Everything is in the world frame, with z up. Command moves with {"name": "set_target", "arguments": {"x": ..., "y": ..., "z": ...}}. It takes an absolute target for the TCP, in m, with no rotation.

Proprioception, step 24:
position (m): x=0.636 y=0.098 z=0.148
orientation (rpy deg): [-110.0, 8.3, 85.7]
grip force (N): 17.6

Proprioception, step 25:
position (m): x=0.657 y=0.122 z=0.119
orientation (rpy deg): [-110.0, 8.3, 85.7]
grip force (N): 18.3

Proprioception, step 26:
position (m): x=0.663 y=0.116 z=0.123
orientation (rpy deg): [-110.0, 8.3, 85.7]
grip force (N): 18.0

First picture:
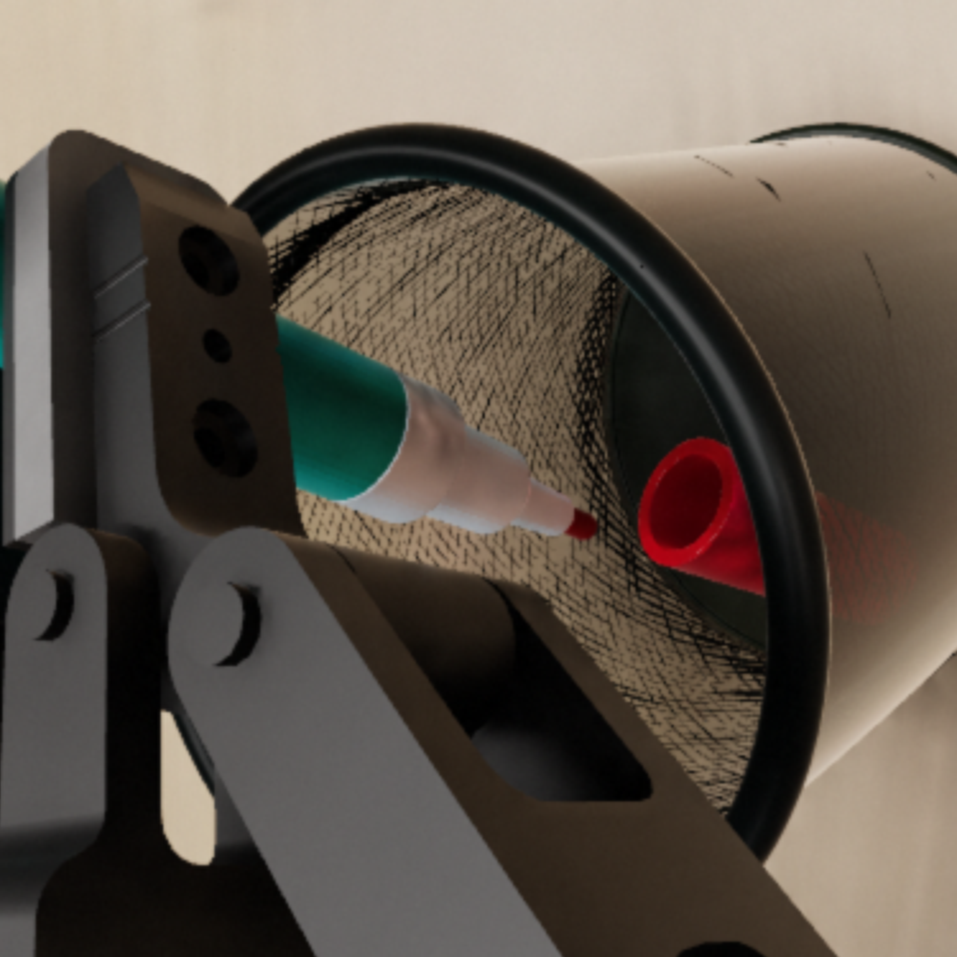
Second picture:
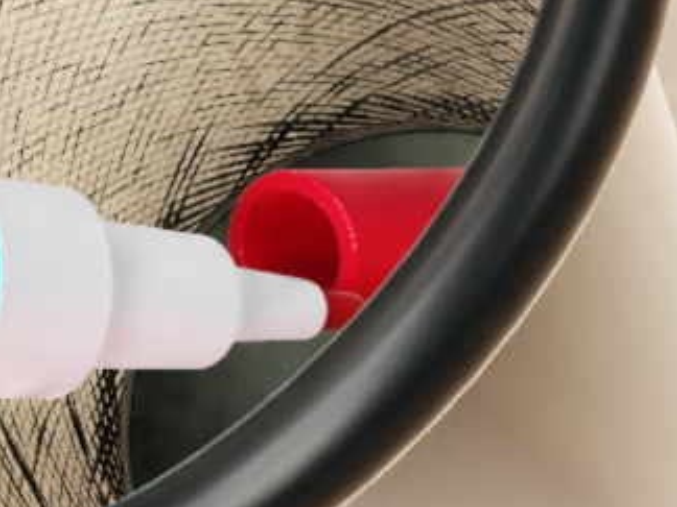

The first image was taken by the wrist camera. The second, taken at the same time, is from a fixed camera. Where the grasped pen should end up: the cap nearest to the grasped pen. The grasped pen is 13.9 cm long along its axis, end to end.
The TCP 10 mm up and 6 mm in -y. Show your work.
Now at x=0.663 y=0.116 z=0.123
Move by x=0.000 y=-0.006 z=0.010
x: 0.663 + 0.000 = 0.663
y: 0.116 - 0.006 = 0.110
z: 0.123 + 0.010 = 0.133
Answer: {"name": "set_target", "arguments": {"x": 0.663, "y": 0.110, "z": 0.133}}
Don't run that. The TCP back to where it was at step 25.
{"name": "set_target", "arguments": {"x": 0.657, "y": 0.122, "z": 0.119}}
